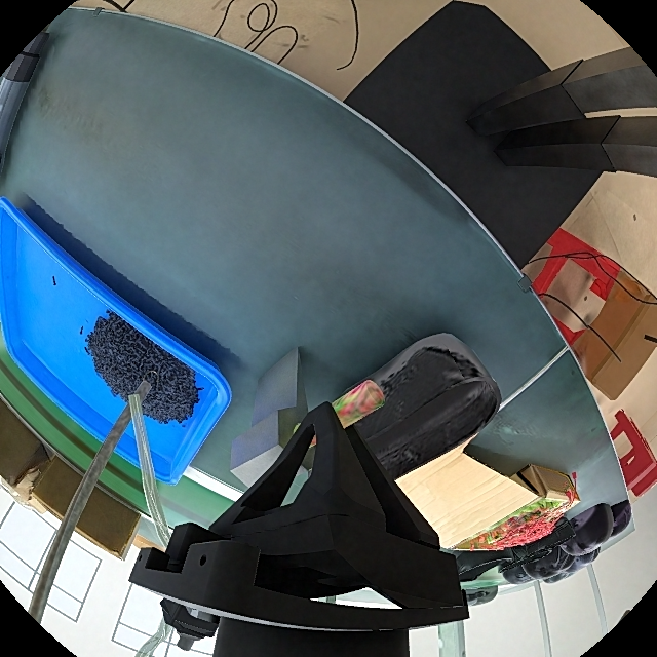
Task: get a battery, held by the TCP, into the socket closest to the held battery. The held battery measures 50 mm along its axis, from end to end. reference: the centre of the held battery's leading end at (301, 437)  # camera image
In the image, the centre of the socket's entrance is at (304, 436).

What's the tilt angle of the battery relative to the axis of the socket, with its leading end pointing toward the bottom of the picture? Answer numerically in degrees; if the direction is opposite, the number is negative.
0

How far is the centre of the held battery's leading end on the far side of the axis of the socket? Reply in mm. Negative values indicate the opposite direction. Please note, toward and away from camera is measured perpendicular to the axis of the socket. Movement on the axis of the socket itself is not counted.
-4.4

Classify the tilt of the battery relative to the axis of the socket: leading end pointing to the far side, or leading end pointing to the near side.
Near side

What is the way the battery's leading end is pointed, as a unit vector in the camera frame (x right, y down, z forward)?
[-0.73, 0.59, 0.35]

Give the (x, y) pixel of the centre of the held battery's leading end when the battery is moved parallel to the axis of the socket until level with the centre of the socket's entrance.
(299, 438)

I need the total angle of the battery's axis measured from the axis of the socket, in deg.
3°
